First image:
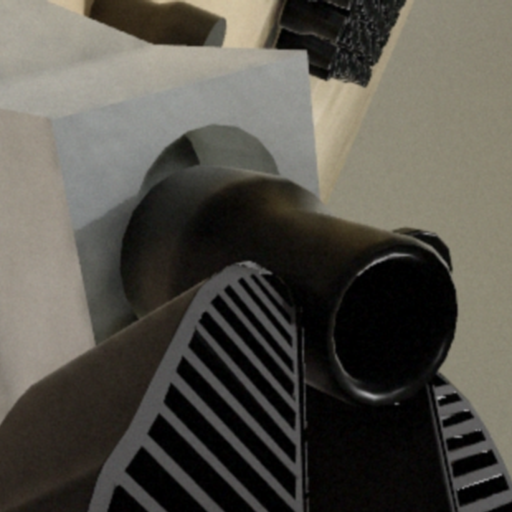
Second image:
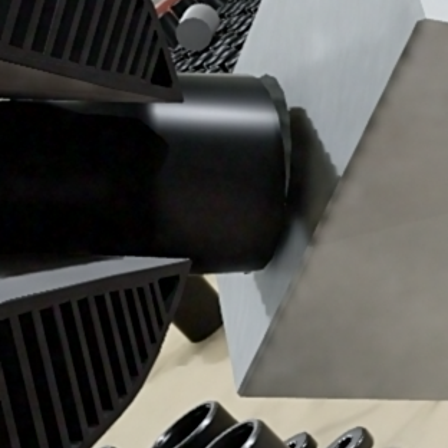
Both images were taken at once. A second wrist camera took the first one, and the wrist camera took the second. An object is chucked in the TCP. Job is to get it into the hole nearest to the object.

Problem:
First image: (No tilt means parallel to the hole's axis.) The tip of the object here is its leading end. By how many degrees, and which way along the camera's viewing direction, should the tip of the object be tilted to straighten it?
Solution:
7° toward the camera

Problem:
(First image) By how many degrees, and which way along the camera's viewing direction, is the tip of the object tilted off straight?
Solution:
7° away from the camera

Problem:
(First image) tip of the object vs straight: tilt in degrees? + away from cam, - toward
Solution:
+7°

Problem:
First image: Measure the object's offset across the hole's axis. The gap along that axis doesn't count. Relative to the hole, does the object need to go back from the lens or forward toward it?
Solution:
Back from the lens, 1 mm.

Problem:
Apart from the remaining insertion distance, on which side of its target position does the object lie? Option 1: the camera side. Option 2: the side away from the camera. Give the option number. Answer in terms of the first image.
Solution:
1

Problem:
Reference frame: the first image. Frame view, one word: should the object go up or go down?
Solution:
up

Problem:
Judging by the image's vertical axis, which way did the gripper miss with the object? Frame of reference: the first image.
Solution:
Down

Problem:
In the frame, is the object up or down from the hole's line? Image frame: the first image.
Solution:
It's down from the line in the frame.
